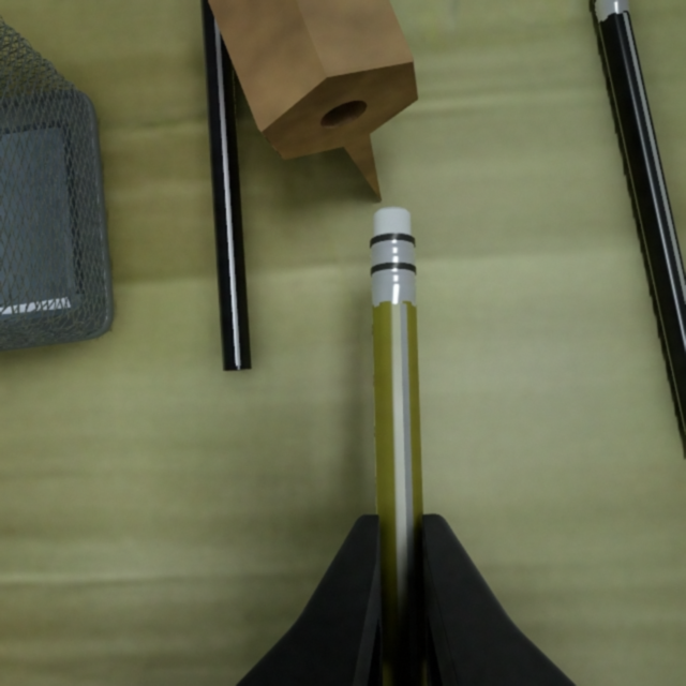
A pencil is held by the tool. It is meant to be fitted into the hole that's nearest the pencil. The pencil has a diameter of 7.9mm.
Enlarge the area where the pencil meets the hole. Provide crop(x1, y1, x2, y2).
crop(180, 60, 560, 440)
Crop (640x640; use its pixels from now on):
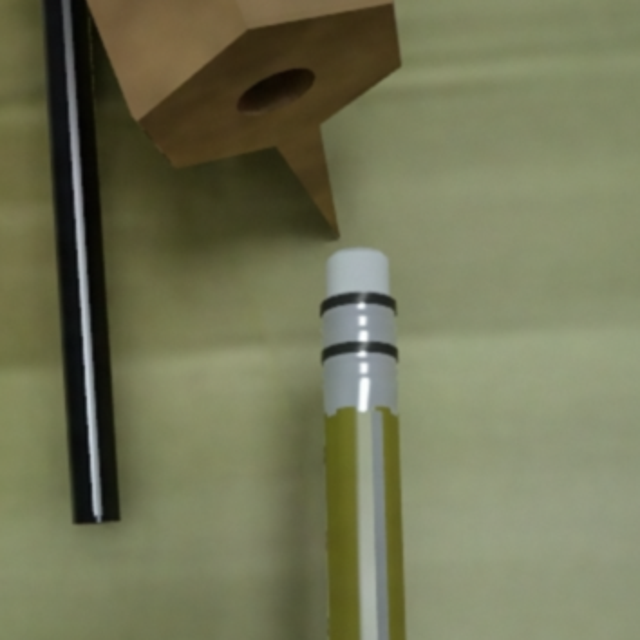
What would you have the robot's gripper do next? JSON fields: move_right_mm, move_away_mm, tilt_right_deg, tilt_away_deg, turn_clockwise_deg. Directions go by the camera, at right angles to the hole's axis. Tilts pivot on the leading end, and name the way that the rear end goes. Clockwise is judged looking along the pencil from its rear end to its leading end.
{"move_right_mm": -1.4, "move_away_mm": -5.0, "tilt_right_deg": 19, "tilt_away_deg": 9, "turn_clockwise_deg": 0}
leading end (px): (356, 256)
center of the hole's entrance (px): (275, 92)
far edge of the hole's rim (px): (282, 107)
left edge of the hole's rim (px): (236, 110)
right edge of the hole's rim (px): (315, 74)
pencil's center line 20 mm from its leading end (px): (362, 443)
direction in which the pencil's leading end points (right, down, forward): [-0.01, -0.98, 0.18]
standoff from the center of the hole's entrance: 17.8 mm
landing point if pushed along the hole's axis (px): (294, 104)
